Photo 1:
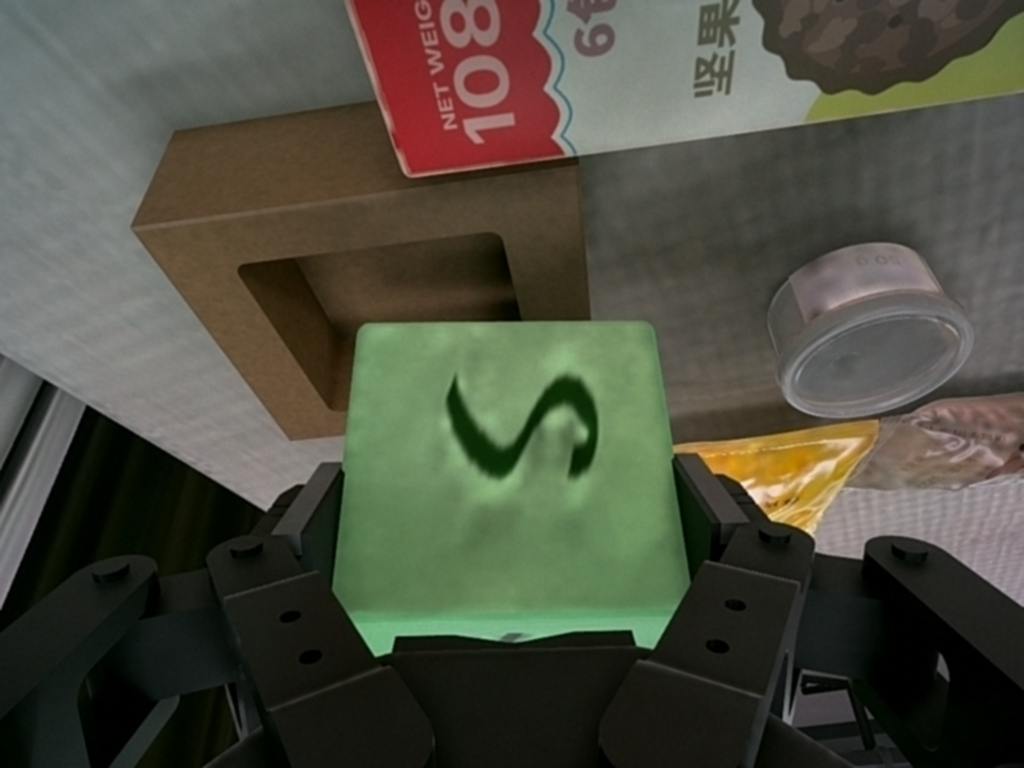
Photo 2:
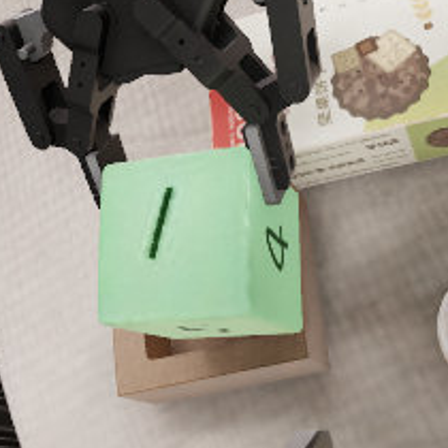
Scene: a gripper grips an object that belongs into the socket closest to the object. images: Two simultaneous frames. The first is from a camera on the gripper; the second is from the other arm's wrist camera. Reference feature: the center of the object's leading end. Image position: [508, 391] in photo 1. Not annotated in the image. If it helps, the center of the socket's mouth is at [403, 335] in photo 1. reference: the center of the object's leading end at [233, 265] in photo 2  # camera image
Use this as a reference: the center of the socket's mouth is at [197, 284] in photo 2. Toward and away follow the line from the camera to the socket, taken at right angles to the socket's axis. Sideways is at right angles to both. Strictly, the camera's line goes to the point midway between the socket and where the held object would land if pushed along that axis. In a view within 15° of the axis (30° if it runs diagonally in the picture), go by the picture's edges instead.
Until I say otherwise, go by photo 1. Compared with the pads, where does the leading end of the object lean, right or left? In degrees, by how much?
0°

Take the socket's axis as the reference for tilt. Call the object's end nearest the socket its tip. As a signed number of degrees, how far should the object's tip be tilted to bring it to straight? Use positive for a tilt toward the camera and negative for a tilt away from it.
-6°

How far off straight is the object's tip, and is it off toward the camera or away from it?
6°, toward the camera

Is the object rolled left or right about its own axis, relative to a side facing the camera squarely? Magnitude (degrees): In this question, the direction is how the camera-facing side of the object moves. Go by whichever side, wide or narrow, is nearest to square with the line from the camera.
right, 1°

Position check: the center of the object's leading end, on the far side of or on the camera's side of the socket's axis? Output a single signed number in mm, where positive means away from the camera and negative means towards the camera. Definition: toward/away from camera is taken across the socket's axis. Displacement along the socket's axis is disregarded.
-4

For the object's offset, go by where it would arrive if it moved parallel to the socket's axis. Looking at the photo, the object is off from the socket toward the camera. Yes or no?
Yes

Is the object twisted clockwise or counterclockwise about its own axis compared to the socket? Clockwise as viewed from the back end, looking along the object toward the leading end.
clockwise

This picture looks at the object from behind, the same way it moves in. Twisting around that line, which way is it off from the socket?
Clockwise.
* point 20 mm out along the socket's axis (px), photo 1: [398, 388]
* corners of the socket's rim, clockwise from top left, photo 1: [233, 265], [506, 229], [537, 390], [326, 413]
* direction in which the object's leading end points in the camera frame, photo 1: [-0.02, -0.85, 0.52]
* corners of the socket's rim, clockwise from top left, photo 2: [136, 239], [253, 208], [267, 335], [144, 361]
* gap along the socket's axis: 23 mm
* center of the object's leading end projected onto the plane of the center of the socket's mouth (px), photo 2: [250, 278]
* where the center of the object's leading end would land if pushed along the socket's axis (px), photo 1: [506, 330]

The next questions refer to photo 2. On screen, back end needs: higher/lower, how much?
Higher, 5°

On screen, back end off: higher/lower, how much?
Lower, 5°
